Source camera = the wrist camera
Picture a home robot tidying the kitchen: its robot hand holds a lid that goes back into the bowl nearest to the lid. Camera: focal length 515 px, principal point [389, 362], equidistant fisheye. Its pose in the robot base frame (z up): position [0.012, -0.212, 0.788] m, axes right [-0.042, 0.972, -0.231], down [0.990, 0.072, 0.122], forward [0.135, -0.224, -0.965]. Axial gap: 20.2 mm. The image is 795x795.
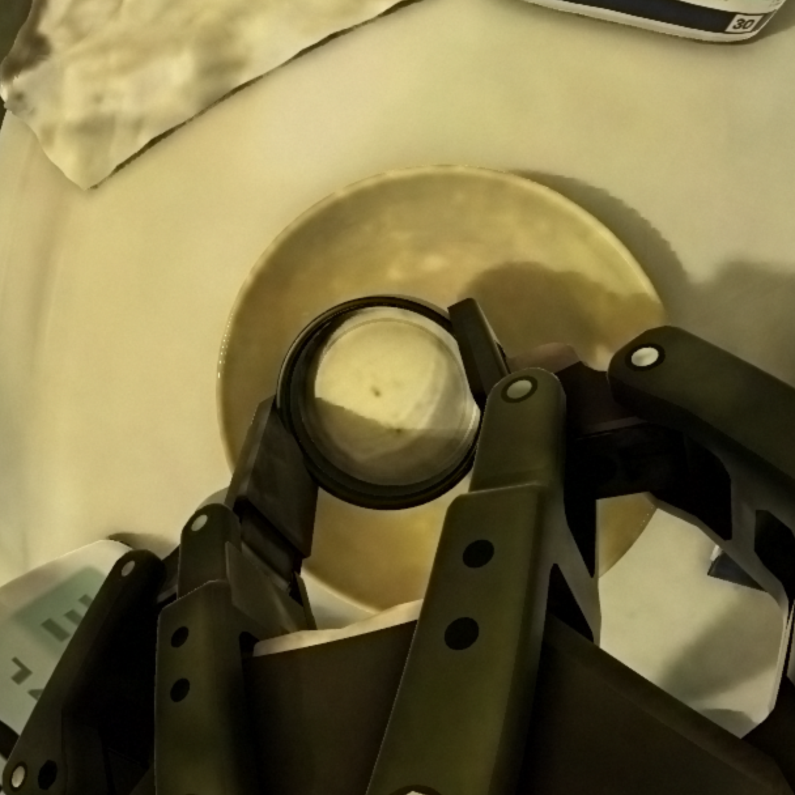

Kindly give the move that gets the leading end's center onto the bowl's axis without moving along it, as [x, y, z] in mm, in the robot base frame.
[10.0, 9.0, 0.0]
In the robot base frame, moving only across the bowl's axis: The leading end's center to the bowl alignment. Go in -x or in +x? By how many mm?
+x, 10.0 mm
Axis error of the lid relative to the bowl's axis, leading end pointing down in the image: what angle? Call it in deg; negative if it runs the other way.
-4
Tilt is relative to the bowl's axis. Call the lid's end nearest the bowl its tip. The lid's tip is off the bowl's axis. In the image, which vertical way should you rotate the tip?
Down
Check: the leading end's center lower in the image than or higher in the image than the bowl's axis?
Higher
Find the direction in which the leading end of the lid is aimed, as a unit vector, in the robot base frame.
[-0.07, -0.05, -1.00]
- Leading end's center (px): [389, 395]
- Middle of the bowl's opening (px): [435, 419]
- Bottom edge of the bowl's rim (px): [429, 622]
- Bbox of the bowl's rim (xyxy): [221, 173, 673, 622]
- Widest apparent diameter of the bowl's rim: 458 px
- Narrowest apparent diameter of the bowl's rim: 444 px
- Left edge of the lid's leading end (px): [293, 392]
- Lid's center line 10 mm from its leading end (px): [381, 406]
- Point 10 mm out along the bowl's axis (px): [429, 428]
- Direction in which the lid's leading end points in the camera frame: [0.18, -0.19, 0.96]
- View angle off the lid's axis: 18°
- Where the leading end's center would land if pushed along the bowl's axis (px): [405, 382]
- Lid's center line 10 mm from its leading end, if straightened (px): [379, 403]
